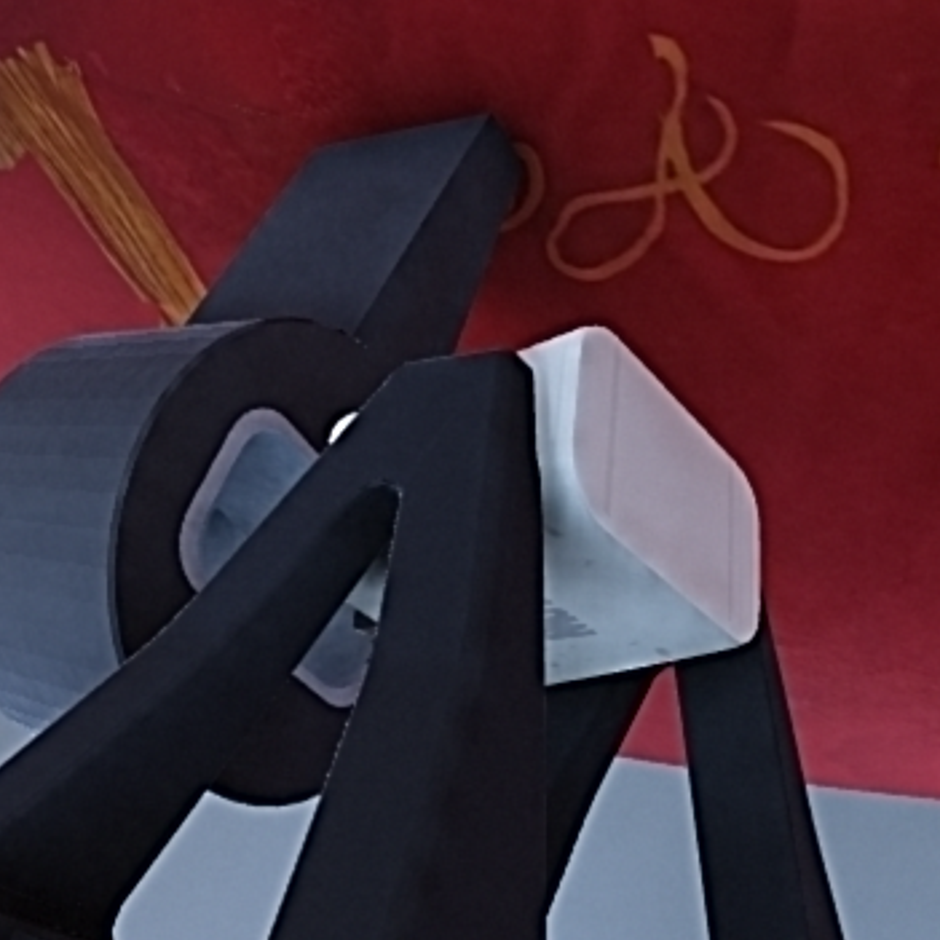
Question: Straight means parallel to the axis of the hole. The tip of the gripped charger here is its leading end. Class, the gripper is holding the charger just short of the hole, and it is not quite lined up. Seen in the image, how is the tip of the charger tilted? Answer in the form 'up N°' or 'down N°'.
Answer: down 15°

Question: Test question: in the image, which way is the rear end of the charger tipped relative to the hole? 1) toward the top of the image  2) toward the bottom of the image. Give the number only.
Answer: 1

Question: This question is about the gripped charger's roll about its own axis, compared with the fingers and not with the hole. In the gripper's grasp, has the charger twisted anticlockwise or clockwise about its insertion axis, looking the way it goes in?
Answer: Clockwise

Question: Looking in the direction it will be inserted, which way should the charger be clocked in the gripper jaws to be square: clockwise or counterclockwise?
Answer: Counterclockwise

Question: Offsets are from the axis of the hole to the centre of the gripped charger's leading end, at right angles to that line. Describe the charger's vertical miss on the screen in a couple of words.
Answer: Too far down

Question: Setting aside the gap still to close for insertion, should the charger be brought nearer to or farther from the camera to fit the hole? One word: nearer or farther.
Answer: farther

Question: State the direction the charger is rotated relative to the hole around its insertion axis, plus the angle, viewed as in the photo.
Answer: counterclockwise, 5°

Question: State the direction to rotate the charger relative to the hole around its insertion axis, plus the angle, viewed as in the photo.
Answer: clockwise, 5°
